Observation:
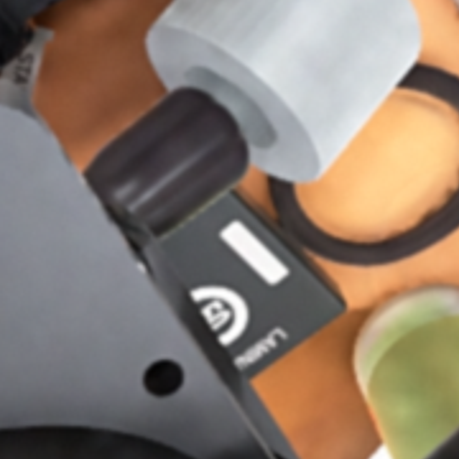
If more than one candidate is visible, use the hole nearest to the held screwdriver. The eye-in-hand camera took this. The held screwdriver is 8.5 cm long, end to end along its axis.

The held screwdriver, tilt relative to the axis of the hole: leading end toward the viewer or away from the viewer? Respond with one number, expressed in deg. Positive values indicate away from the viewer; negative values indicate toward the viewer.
+2
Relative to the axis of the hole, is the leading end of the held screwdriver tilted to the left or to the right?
Right
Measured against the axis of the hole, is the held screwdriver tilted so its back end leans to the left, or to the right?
Left
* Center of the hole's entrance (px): (230, 108)
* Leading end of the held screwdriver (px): (224, 121)
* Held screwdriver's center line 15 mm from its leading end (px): (173, 161)
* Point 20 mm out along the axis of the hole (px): (173, 175)
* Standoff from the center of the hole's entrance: 3.3 mm
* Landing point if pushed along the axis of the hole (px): (233, 110)
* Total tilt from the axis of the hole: 11°
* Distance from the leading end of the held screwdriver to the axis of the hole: 0.9 mm
